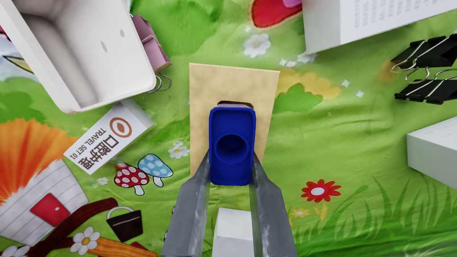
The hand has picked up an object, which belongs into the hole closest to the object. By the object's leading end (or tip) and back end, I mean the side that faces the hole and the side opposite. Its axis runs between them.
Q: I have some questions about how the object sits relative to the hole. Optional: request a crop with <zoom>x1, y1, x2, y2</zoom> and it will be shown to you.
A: <zoom>180, 50, 310, 180</zoom>
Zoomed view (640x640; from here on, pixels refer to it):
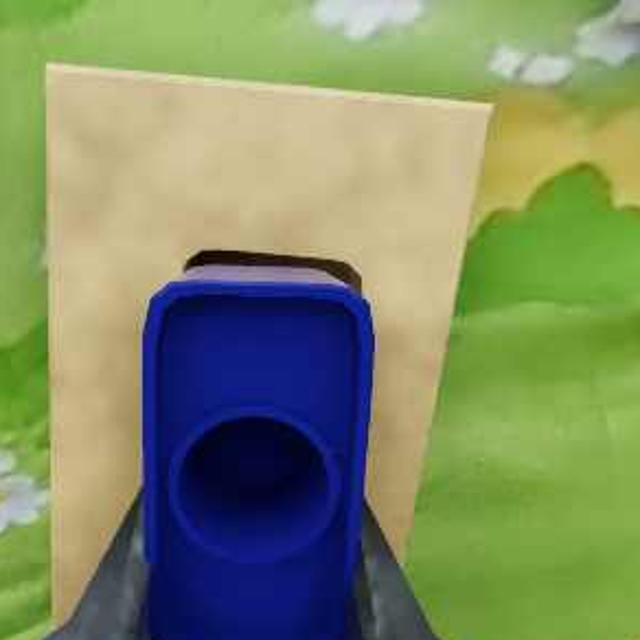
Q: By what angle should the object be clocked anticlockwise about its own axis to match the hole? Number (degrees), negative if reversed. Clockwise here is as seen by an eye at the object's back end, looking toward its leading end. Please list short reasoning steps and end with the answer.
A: Across its leading end, its midline runs from (174, 419) to (330, 423)
Matched to the hole, that would run from (174, 414) to (330, 428)
So it's rolled about 3° anticlockwise
Answer: -3
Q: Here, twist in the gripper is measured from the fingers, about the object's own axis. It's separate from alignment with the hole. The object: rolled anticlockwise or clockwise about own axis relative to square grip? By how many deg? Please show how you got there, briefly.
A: Across its leading end, its midline runs from (174, 419) to (330, 423)
Square in the fingers, that would run from (174, 418) to (330, 425)
So it's rolled about 1° anticlockwise
Answer: anticlockwise, 1°
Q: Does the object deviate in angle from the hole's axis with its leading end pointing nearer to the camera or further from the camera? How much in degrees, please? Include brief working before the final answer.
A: Leading end at (252, 421)
20 mm back along its center line: (253, 476)
If it were straight, that would be at (253, 486)
The difference has a component of 10.0 px nearer to the camera
At about 7.36 px/mm, that's 10.0 / 7.36 = 1.4 mm
Its back end leans asin(1.4 / 20) = 4° that way, so its leading end points further from the camera
Answer: further, 4°
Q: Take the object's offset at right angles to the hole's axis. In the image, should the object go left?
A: No
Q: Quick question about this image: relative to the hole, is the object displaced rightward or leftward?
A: It's displaced leftward.
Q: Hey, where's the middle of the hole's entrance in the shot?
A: (258, 418)
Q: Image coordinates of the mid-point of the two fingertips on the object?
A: (250, 479)
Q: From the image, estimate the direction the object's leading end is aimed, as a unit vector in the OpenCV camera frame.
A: [0.01, -0.28, 0.96]
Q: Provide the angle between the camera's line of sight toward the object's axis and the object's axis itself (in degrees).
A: 19°
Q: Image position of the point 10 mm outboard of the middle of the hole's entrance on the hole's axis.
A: (259, 447)
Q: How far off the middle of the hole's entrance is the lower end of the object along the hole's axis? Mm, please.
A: 1.8 mm
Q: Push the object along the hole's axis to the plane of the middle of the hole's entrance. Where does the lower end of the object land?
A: (252, 416)
